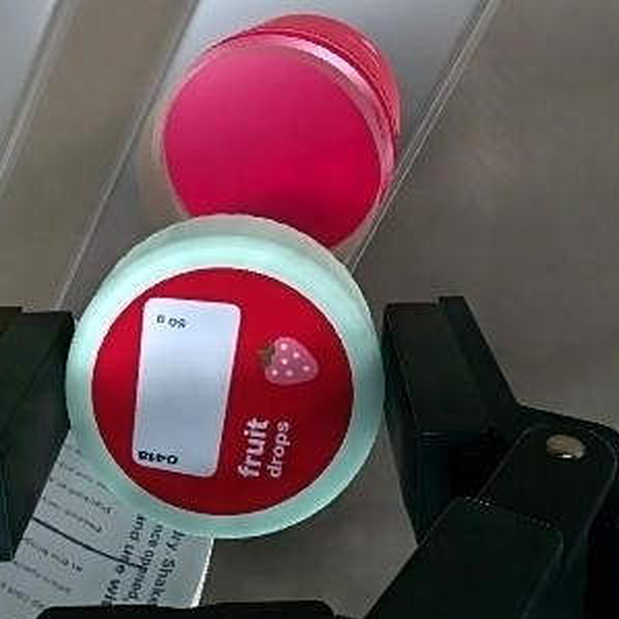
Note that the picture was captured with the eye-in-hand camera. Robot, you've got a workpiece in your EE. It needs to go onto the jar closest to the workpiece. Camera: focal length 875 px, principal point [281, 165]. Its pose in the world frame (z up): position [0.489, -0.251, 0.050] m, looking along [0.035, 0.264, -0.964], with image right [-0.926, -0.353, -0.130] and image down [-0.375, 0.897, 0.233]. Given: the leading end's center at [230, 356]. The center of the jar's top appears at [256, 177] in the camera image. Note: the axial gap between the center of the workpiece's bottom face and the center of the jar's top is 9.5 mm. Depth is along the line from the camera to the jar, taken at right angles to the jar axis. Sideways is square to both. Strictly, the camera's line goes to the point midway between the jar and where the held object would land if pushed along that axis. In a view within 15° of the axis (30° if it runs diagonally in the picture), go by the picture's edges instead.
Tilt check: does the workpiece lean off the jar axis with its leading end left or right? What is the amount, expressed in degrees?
Left, 5°
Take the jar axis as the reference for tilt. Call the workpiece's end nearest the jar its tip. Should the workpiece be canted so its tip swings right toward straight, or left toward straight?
Right
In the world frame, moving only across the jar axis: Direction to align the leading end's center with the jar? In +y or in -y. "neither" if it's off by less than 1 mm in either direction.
-y
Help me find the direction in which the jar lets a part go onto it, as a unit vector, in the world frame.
[0.00, 0.00, -1.00]
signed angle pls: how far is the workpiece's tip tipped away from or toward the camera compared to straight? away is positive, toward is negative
+7°
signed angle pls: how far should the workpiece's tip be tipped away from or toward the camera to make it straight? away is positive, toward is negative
-7°
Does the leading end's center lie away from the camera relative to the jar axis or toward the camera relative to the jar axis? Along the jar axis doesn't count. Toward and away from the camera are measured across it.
Away
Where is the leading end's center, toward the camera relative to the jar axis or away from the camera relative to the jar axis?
Away
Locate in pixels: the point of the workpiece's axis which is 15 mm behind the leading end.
[225, 388]
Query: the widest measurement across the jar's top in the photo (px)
248 px
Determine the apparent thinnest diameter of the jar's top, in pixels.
236 px
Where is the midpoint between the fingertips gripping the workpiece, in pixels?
[232, 333]
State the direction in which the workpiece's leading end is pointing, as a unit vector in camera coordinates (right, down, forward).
[0.00, -0.16, 0.99]
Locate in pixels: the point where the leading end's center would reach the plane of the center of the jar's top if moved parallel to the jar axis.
[239, 335]
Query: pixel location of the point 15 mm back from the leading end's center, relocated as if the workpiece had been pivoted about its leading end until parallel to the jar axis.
[214, 394]
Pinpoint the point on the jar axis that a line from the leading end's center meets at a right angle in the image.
[248, 190]
